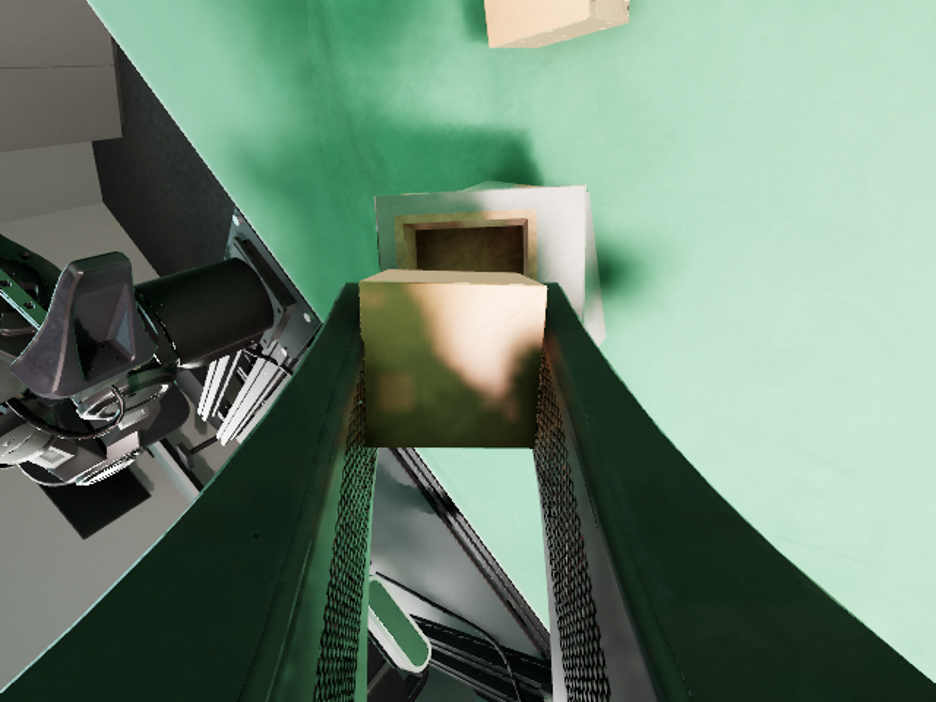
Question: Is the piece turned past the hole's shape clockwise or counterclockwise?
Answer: clockwise

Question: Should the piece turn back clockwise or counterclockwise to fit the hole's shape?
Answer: counterclockwise

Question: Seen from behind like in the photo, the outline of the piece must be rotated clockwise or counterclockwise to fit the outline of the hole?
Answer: counterclockwise

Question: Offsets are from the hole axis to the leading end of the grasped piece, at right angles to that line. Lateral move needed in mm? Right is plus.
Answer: 2.6 mm

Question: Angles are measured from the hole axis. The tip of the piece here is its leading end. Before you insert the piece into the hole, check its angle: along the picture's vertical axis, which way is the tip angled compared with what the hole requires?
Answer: Up

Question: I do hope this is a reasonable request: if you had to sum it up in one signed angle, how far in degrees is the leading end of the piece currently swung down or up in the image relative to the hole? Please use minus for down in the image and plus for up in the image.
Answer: +4°

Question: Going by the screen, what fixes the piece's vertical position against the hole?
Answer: Bring it higher

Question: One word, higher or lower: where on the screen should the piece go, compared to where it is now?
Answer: higher

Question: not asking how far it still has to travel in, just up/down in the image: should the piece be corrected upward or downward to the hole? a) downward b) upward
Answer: b

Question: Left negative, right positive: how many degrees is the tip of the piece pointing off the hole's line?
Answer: -6°
